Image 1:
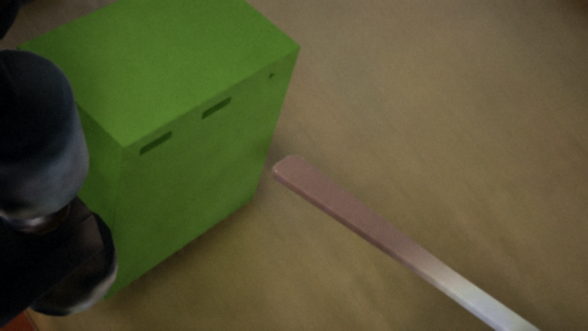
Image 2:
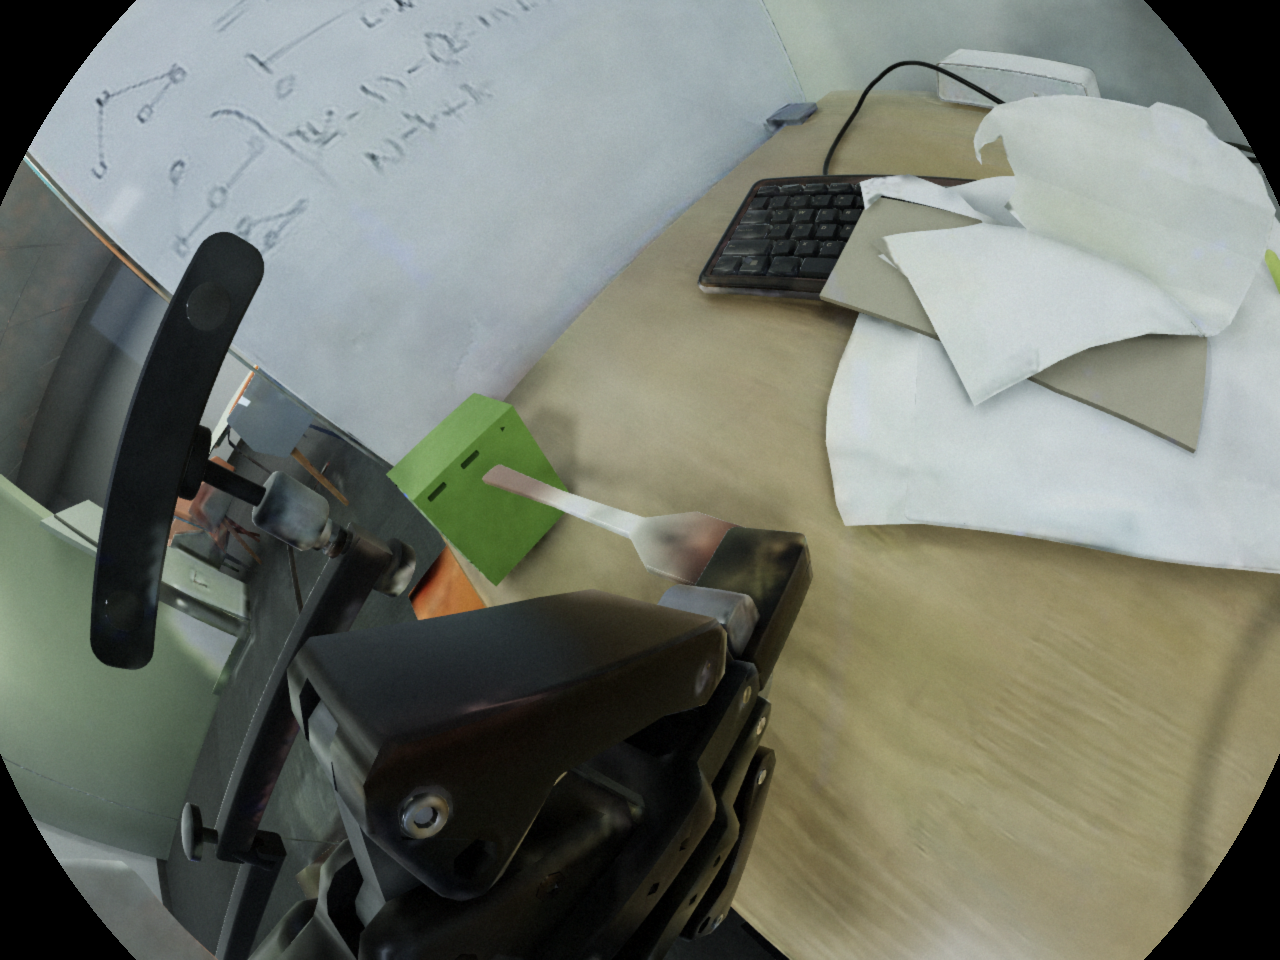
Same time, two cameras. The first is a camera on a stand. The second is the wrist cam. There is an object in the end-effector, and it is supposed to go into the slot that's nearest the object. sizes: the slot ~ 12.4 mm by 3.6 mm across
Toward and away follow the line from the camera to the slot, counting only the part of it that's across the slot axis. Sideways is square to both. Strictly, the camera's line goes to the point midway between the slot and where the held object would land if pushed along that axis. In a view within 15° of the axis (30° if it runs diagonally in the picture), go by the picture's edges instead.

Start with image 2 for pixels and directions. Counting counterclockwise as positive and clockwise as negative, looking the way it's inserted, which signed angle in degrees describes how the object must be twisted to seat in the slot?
5°

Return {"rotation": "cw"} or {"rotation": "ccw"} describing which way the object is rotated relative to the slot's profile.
{"rotation": "cw"}

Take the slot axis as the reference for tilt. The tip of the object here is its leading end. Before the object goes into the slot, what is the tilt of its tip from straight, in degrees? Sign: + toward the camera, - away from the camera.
-6°

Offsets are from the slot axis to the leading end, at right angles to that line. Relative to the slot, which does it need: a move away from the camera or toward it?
away

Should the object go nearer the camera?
No

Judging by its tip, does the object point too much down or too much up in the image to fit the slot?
down

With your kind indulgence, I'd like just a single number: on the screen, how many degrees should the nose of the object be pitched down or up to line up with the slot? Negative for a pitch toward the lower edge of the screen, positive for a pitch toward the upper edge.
+4°
